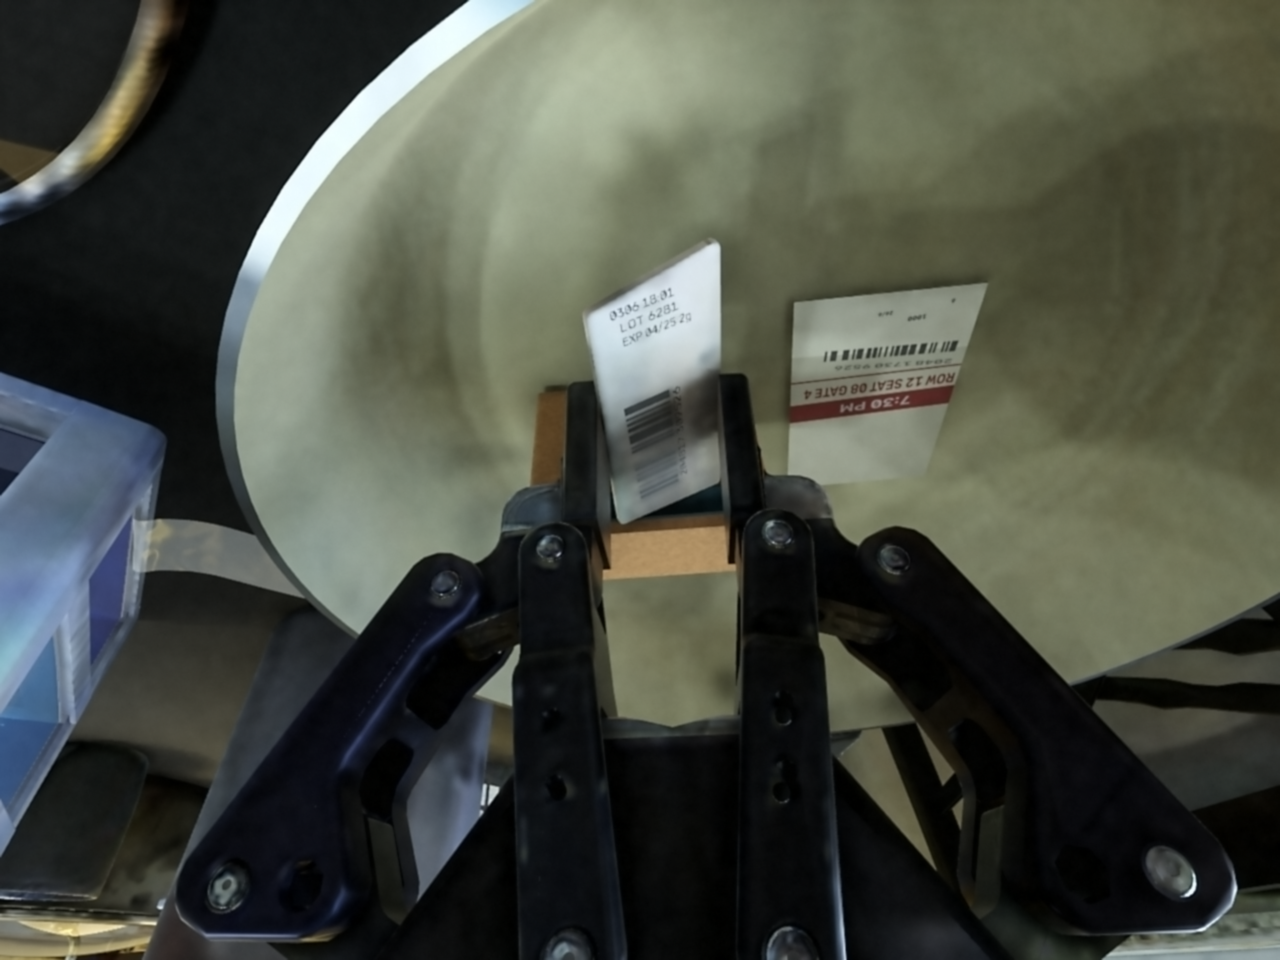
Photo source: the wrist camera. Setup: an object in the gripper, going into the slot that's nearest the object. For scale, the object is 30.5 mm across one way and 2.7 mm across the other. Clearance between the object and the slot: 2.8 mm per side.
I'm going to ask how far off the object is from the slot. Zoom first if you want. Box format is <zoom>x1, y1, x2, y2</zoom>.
<zoom>500, 110, 970, 580</zoom>
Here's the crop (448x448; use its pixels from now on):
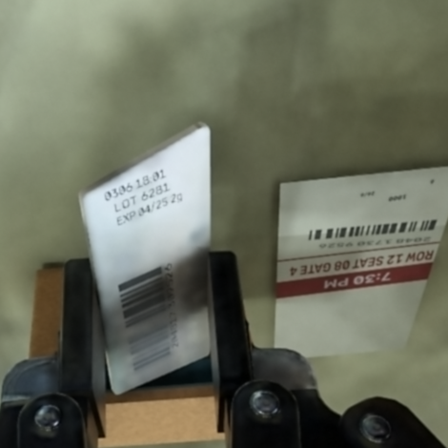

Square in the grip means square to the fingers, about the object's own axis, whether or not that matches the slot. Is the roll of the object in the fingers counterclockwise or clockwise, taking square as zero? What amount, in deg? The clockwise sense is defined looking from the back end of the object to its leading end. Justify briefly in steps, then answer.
Across its leading end, its midline runs from (113, 394) to (208, 352)
Square in the fingers, that would run from (108, 375) to (215, 370)
So it's rolled about 26° counterclockwise
Final answer: Counterclockwise, 26°

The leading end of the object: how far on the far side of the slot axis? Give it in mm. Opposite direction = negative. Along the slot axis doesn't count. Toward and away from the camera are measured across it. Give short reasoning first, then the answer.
Leading end at (162, 372), slot at (164, 374)
Gap along the axis ≈ 0.8 mm
Pushed straight in, it lands at (162, 374)
Its miss has a component of 0.3 px to the near side
Scale that way ≈ 2.79 px/mm
Offset = 0.3 / 2.79 = 0.1 mm
Final answer: -0.1

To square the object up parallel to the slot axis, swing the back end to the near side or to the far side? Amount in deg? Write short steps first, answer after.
Leading end at (162, 372)
50 mm back along its center line: (154, 232)
If it were straight, that would be at (157, 231)
The difference has a component of 1.1 px to the near side
At about 2.94 px/mm, that's 1.1 / 2.94 = 0.4 mm
Its back end leans asin(0.4 / 50) = 0° that way
Final answer: 0°

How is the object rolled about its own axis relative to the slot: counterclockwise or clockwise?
Counterclockwise

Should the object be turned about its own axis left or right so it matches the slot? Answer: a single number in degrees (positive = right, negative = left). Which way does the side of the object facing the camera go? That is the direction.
-24

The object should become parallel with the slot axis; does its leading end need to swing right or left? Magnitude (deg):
Left, 1°

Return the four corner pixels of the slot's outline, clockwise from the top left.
(100, 366), (225, 358), (230, 381), (101, 390)

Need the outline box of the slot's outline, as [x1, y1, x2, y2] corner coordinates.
[100, 358, 230, 390]

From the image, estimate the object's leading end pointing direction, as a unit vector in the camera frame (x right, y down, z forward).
[0.07, 0.63, 0.77]

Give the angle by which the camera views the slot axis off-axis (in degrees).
38°

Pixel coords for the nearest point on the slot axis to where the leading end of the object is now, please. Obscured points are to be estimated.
(164, 372)
